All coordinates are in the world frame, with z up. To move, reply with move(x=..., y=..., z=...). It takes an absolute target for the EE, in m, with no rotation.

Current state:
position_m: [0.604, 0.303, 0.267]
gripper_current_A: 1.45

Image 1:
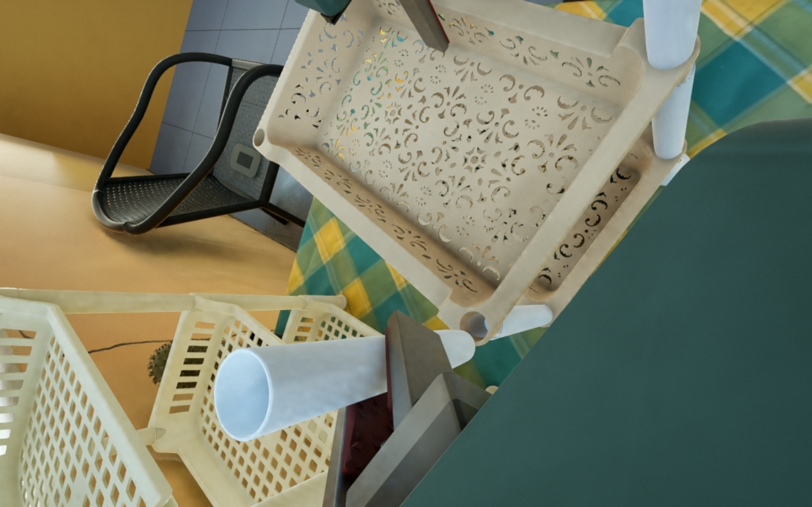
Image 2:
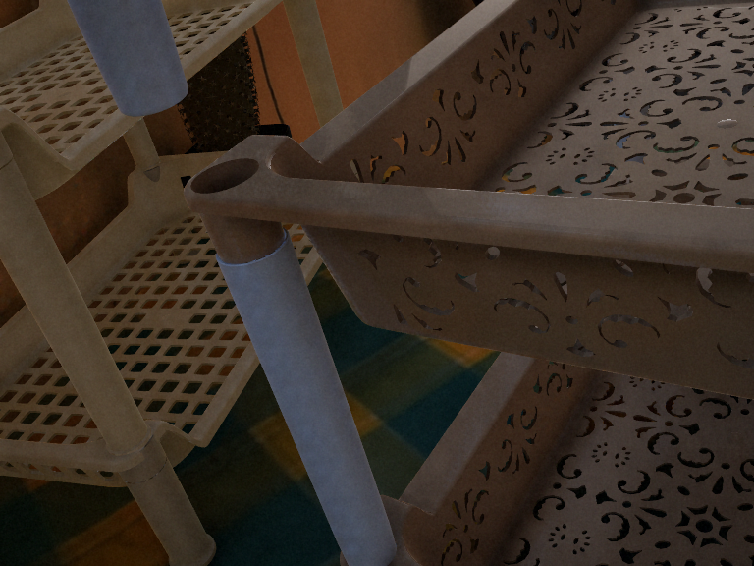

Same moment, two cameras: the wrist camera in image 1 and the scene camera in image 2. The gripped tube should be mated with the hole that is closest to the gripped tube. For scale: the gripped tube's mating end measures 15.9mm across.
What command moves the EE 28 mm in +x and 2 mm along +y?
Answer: move(x=0.632, y=0.305, z=0.267)
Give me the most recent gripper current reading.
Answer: 1.45 A
